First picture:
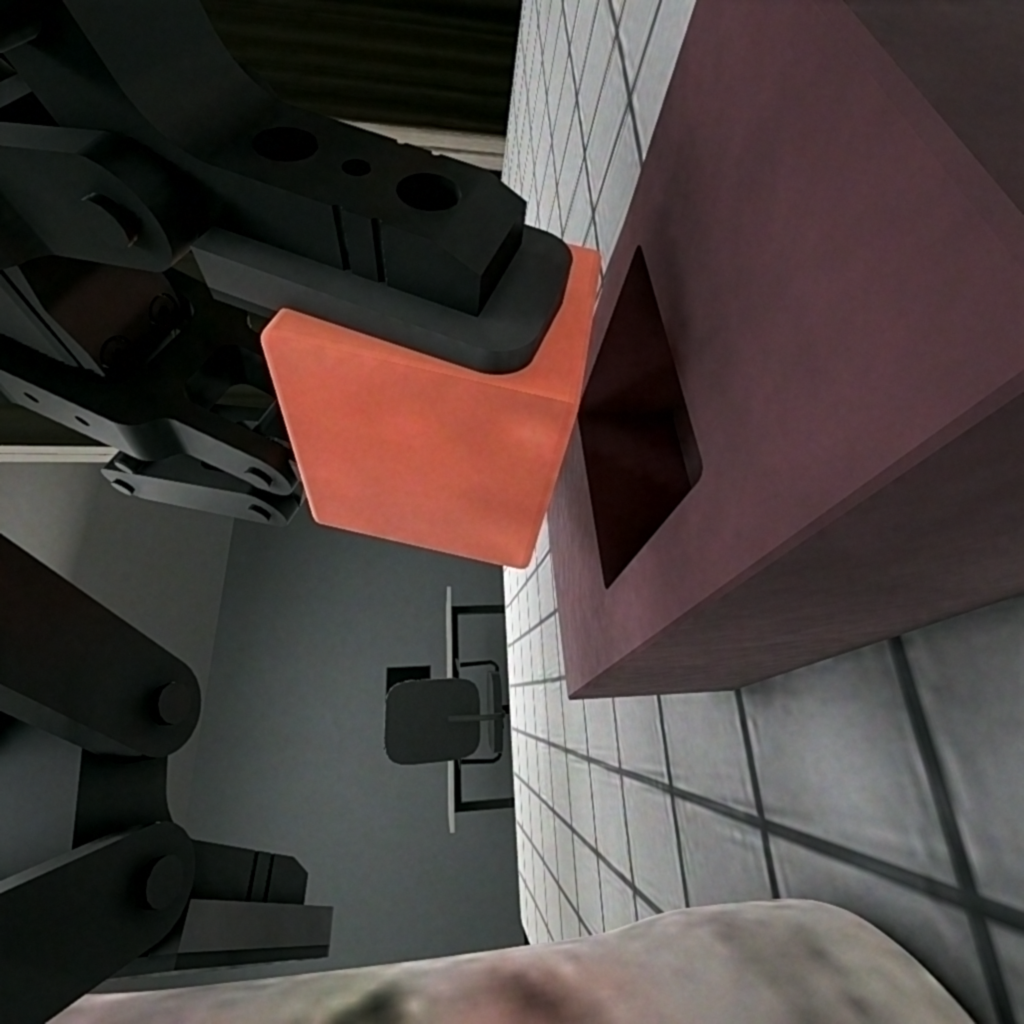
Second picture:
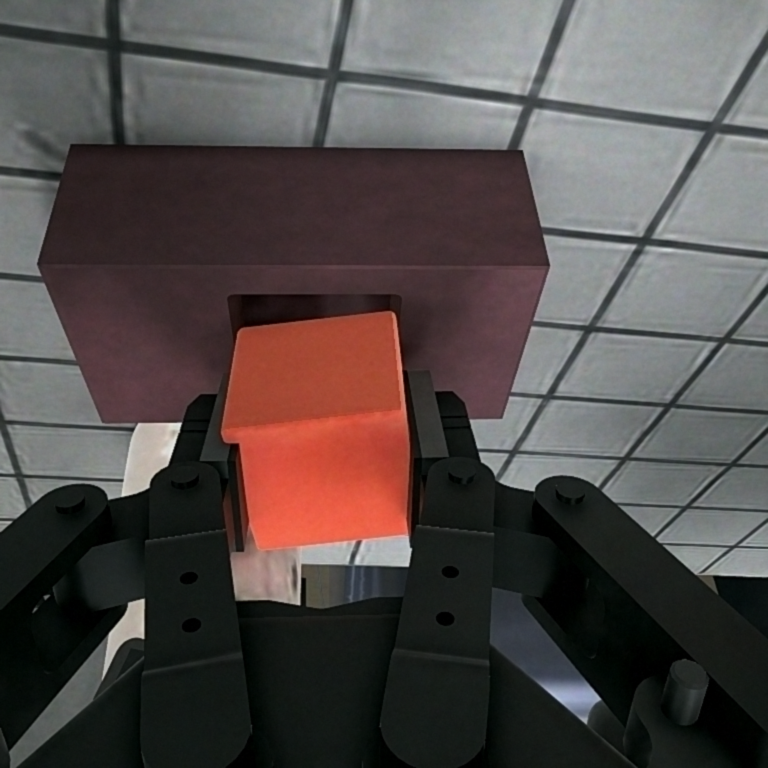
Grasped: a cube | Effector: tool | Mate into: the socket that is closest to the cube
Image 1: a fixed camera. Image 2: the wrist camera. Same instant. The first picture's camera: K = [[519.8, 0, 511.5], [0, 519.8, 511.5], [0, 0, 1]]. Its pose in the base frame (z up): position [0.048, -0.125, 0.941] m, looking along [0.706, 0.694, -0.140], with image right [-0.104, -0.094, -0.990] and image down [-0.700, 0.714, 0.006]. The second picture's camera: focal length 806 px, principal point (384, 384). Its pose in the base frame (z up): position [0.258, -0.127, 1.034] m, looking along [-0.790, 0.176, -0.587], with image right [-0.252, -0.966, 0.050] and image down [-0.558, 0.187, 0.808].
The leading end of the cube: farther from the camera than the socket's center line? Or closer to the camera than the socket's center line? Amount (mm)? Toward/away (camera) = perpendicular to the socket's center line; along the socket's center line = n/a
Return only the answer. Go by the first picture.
Closer, 1.7 mm
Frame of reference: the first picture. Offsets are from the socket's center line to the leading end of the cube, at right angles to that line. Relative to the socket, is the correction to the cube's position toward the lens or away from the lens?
Away from the lens
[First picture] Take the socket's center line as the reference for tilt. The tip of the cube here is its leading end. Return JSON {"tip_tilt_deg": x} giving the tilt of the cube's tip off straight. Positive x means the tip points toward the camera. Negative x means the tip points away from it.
{"tip_tilt_deg": 10}
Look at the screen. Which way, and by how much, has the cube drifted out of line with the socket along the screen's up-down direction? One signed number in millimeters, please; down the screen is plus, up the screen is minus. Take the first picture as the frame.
-2.1 mm
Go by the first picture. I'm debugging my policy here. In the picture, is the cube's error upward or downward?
Upward
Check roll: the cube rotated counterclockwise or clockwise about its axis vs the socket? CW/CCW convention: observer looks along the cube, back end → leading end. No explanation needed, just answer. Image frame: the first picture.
Counterclockwise
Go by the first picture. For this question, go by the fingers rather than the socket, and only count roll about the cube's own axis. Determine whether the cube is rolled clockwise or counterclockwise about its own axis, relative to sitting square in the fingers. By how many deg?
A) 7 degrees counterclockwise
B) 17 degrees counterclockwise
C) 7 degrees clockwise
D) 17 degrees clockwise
A
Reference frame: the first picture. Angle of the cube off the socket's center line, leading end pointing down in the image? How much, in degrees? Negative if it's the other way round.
12
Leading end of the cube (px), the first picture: (564, 418)
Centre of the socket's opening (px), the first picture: (620, 433)
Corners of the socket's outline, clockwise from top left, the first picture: (639, 239), (705, 473), (605, 592), (576, 412)
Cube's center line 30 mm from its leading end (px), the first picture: (372, 374)
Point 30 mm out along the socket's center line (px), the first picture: (428, 429)
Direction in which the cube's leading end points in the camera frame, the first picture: [0.97, 0.22, 0.00]
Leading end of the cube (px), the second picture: (327, 379)
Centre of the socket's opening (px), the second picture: (316, 349)
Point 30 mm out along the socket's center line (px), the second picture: (316, 456)
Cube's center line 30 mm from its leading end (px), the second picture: (326, 469)
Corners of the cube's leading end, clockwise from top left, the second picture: (236, 326), (394, 307), (408, 427), (268, 443)
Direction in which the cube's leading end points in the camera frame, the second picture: [-0.05, -0.62, 0.78]
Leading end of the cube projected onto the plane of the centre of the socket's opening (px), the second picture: (327, 347)
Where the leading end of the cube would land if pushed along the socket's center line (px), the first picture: (625, 419)
